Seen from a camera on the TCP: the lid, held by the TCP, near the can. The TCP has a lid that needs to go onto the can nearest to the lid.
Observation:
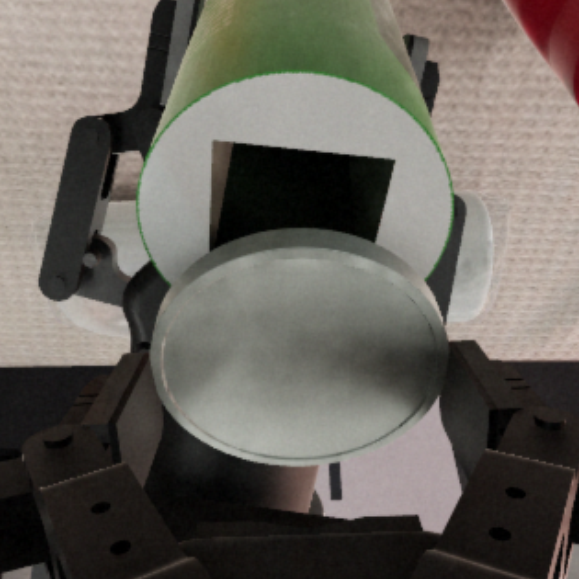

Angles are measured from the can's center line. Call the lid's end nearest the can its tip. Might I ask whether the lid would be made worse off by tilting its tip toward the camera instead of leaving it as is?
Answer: No

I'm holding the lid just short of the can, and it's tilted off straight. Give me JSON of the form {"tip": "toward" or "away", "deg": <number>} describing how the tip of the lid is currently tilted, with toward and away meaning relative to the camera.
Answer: {"tip": "away", "deg": 4}

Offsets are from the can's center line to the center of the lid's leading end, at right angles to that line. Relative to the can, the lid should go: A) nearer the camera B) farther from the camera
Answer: A

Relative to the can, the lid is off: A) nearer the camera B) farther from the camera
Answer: B

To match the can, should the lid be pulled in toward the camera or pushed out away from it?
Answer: Pulled in

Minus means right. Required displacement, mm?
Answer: 0.8 mm

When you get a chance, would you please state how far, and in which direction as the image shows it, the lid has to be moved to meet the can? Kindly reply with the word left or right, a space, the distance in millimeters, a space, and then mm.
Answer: left 0.8 mm
